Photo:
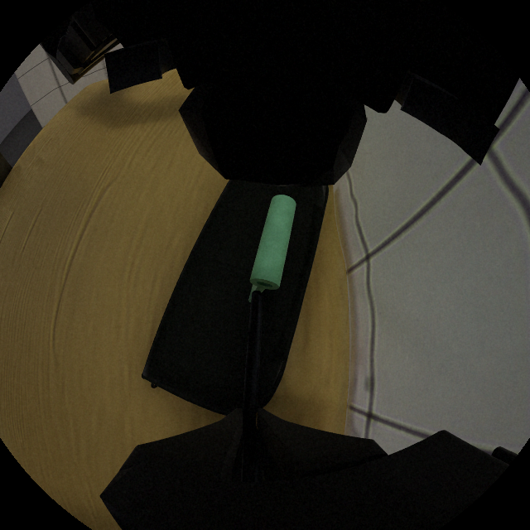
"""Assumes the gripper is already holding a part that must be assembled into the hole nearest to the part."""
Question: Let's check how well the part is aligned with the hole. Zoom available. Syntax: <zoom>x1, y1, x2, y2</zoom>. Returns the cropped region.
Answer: <zoom>190, 250, 290, 350</zoom>
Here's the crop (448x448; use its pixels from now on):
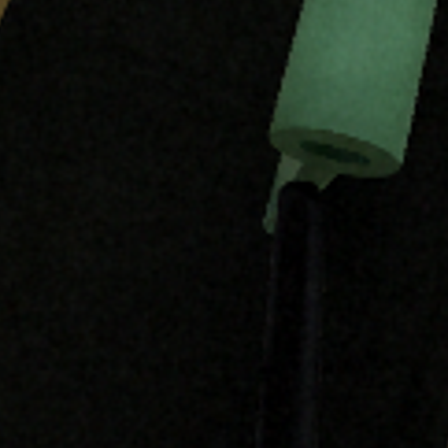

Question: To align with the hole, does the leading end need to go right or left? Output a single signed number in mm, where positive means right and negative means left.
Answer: +3

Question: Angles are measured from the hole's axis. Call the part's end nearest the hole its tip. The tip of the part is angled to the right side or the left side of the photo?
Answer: It is angled to the left side.

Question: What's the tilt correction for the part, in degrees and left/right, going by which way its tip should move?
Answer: 9° right

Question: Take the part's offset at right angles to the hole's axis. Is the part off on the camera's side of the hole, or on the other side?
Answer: the other side

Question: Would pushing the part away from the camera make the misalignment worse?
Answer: Yes

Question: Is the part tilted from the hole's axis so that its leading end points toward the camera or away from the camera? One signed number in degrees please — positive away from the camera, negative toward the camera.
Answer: -16

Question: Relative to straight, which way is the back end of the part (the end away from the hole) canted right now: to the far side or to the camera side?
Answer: Far side

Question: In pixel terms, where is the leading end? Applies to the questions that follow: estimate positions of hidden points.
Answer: (301, 180)

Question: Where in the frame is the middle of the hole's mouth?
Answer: (334, 153)

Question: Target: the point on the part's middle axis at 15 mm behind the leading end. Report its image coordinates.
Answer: (290, 328)

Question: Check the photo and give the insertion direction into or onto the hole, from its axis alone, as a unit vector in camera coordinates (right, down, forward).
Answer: [0.22, -0.90, 0.38]

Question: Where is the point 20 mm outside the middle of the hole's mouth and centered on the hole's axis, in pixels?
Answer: (286, 351)

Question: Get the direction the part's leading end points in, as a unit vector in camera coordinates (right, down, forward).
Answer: [0.07, -0.99, 0.10]

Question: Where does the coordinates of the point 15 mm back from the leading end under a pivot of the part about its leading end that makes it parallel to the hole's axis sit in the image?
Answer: (265, 325)

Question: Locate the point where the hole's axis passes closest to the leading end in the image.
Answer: (328, 180)

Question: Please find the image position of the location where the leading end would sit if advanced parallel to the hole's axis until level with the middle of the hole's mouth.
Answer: (308, 153)

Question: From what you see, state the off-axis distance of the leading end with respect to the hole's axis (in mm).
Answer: 3
